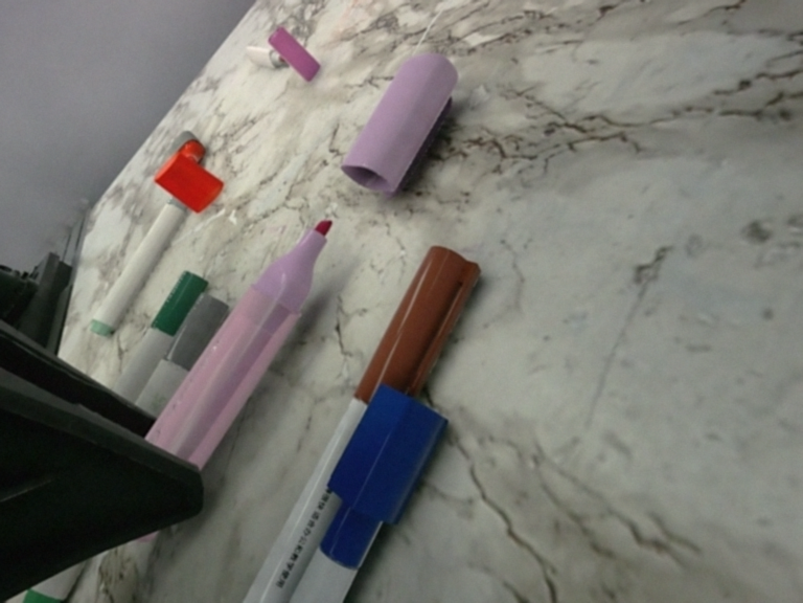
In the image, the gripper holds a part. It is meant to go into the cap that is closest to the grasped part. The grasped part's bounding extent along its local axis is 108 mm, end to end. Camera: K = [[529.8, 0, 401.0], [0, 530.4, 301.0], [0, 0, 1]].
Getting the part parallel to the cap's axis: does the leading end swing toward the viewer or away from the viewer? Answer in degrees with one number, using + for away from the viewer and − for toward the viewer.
-1

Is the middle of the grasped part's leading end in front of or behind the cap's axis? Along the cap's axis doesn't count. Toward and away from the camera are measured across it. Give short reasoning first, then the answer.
Leading end at (328, 219), cap at (366, 178)
Gap along the axis ≈ 17.5 mm
Pushed straight in, it lands at (355, 174)
Its miss has a component of 2.5 px away from the viewer
Scale that way ≈ 0.84 px/mm
Offset = 2.5 / 0.84 = 3.0 mm
Answer: behind

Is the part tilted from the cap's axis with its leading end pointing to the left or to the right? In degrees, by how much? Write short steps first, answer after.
Leading end at (328, 219)
50 mm back along its center line: (241, 351)
If it were straight, that would be at (248, 355)
The difference has a component of 8.3 px to the left
At about 3.28 px/mm, that's 8.3 / 3.28 = 2.5 mm
Its back end leans asin(2.5 / 50) = 3° that way, so its leading end points to the right
Answer: right, 3 deg
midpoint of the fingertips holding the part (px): (180, 437)
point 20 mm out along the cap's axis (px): (335, 231)
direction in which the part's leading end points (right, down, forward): [0.53, -0.84, 0.14]
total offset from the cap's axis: 4.8 mm
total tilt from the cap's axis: 3 deg
